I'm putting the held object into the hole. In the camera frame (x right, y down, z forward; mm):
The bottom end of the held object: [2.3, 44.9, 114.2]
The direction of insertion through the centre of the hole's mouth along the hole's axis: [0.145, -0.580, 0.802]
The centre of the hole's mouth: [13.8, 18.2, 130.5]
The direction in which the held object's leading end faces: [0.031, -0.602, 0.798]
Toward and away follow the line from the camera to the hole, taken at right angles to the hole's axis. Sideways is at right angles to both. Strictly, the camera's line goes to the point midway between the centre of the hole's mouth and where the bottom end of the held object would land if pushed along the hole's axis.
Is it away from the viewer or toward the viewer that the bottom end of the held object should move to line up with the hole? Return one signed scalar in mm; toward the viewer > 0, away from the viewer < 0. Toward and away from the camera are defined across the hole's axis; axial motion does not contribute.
12
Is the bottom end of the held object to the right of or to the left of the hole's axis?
left
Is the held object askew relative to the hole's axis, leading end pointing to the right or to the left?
left
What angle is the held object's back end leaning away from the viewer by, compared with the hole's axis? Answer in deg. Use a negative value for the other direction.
1
